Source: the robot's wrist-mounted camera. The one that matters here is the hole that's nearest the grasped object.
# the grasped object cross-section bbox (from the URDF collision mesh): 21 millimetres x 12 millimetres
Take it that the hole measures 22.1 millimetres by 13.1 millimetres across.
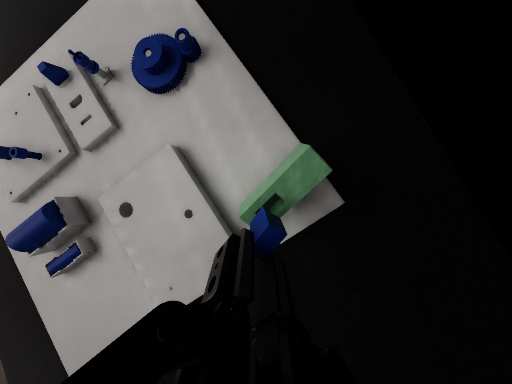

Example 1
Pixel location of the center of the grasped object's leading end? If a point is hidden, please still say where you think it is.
[260, 217]

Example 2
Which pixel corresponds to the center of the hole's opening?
[271, 208]

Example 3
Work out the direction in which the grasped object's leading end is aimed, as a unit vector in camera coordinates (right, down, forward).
[-0.09, -0.38, 0.92]

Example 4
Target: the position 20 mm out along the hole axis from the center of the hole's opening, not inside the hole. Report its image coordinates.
[274, 223]

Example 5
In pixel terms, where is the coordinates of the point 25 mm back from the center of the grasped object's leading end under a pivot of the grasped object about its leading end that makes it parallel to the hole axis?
[263, 241]

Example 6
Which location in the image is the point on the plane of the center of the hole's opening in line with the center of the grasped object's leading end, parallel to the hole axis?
[260, 210]

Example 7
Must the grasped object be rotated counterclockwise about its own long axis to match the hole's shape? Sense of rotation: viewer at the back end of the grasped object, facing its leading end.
No

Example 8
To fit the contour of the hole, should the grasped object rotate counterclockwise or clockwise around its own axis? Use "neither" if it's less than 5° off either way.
Clockwise

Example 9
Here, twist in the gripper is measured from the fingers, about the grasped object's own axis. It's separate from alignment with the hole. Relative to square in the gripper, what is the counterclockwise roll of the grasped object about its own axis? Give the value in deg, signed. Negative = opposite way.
+1.4

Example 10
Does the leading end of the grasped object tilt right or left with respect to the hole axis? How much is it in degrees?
Left, 4.0°

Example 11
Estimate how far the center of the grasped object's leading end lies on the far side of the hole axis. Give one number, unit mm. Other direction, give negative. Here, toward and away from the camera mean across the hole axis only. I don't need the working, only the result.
+0.4

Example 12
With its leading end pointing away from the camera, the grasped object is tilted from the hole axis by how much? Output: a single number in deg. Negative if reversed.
-2.1

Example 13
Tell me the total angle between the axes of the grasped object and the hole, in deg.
4.5°

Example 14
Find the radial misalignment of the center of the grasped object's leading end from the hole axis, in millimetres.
8.3 mm
